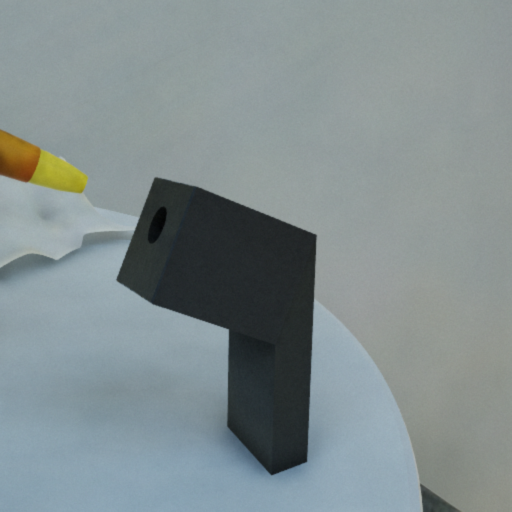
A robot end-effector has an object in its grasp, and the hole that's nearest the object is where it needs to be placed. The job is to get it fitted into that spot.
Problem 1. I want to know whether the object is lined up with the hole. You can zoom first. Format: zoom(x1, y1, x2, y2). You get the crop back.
zoom(0, 60, 290, 350)
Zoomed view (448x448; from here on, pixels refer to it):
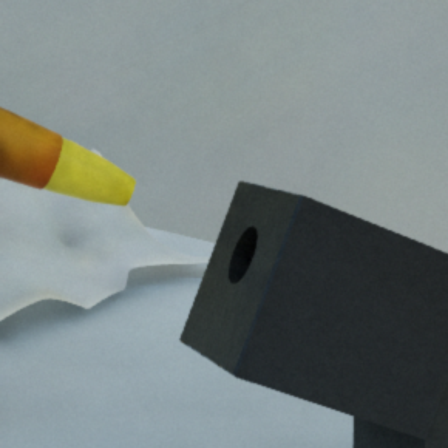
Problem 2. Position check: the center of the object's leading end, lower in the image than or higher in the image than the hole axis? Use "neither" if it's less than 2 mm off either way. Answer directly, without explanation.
higher
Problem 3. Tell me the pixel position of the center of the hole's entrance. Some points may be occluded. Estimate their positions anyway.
(242, 255)
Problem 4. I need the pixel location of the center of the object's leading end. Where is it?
(131, 193)
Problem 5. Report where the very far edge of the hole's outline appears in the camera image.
(233, 251)
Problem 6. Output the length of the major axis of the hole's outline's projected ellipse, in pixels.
61 px
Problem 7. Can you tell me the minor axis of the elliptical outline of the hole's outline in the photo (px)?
20 px
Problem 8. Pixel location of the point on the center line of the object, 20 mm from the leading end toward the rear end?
(21, 151)
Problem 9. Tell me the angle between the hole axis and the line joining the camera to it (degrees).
71 deg
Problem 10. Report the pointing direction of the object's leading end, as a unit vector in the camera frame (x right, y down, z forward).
[0.84, 0.32, 0.43]
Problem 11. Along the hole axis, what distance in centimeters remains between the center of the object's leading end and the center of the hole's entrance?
2.3 cm
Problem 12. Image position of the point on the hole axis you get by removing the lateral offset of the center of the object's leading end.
(124, 210)
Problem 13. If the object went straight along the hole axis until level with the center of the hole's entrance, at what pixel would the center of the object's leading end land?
(249, 238)
